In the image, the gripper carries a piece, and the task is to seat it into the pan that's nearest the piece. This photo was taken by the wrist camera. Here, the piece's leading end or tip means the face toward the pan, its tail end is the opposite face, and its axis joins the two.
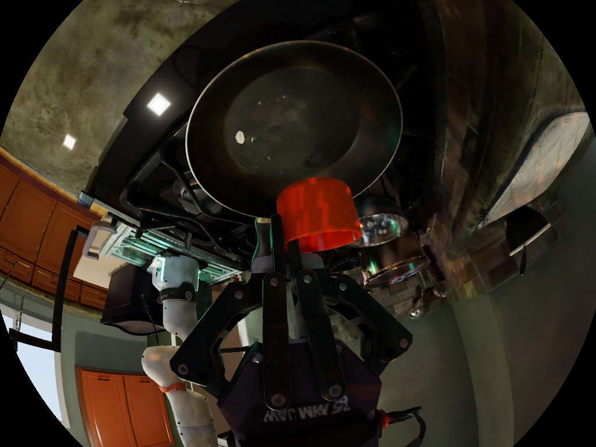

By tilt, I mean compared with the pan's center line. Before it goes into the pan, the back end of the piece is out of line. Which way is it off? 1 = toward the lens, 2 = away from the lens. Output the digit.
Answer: 2

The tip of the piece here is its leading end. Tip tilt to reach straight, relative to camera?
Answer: 12° away from the camera.

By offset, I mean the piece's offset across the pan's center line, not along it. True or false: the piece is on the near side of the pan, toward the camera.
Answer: True

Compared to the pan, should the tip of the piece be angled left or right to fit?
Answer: Left.
